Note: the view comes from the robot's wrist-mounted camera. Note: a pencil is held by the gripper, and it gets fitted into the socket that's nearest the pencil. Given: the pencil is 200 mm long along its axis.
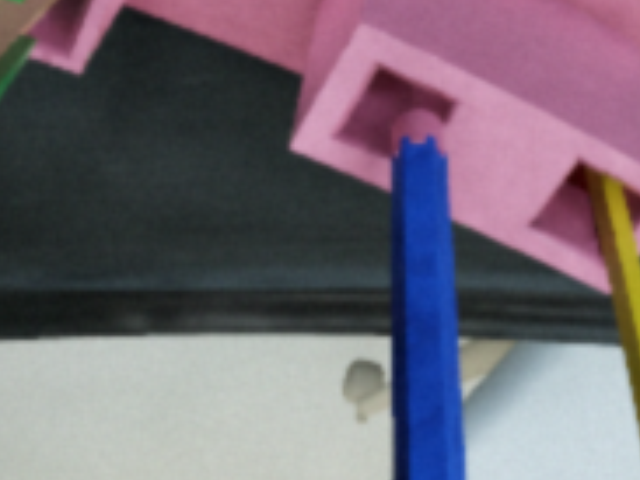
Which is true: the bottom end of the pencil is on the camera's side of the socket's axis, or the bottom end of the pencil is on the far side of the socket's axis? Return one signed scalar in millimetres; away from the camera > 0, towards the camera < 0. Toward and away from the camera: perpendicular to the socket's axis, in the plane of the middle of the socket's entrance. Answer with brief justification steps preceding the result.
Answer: Leading end at (418, 127), socket at (394, 119)
Gap along the axis ≈ 4.6 mm
Pushed straight in, it lands at (418, 117)
Its miss has a component of 1.8 px towards the camera
Scale that way ≈ 4.05 px/mm
Offset = 1.8 / 4.05 = 0.4 mm
Answer: -0.4

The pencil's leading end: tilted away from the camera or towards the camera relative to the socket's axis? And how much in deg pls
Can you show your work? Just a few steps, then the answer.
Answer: If it were straight, the pencil would be seen about 28° from end-on
It's seen about 34° from end-on
Its rear end leans 34 - 28 = 6° away from the camera, so its leading end points towards the camera
Answer: 6 deg towards

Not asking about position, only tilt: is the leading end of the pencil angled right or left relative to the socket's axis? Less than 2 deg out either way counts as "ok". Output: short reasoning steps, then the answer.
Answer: Leading end at (418, 127)
50 mm back along its center line: (422, 283)
If it were straight, that would be at (416, 258)
The difference has a component of 7.4 px right
At about 5.71 px/mm, that's 7.4 / 5.71 = 1.3 mm
Its rear end leans asin(1.3 / 50) = 1° that way, so its leading end points left
Answer: ok
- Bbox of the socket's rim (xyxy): [331, 63, 459, 172]
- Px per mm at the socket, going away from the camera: 4.1
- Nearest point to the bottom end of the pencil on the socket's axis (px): (394, 128)
